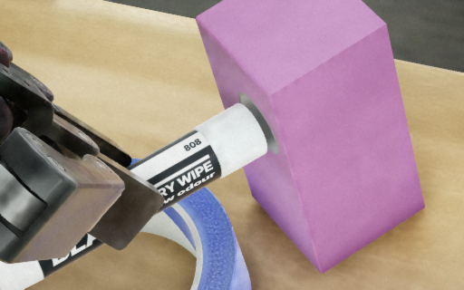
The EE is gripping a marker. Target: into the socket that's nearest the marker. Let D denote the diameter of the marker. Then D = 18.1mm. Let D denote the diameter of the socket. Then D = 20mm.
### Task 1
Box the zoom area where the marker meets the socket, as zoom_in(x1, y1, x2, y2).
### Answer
zoom_in(100, 50, 280, 230)
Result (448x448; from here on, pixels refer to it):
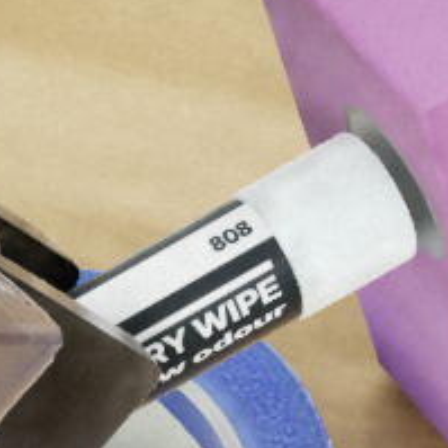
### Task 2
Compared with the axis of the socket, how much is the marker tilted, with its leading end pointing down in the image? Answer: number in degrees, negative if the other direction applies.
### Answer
2
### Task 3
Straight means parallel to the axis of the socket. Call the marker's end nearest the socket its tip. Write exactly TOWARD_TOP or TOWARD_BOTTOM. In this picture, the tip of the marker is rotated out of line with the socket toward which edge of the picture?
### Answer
TOWARD_BOTTOM
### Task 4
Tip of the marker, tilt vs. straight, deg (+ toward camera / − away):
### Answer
-4°
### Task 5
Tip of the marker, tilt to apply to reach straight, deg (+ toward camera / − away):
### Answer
4°
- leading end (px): (378, 194)
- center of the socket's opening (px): (394, 182)
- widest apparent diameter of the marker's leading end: 143 px
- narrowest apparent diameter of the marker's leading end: 42 px
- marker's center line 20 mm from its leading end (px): (245, 270)
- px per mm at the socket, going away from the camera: 1.8
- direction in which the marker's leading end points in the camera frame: [0.83, -0.48, 0.28]
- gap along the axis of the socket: 2.6 mm
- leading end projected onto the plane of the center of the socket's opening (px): (395, 183)
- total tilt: 5°
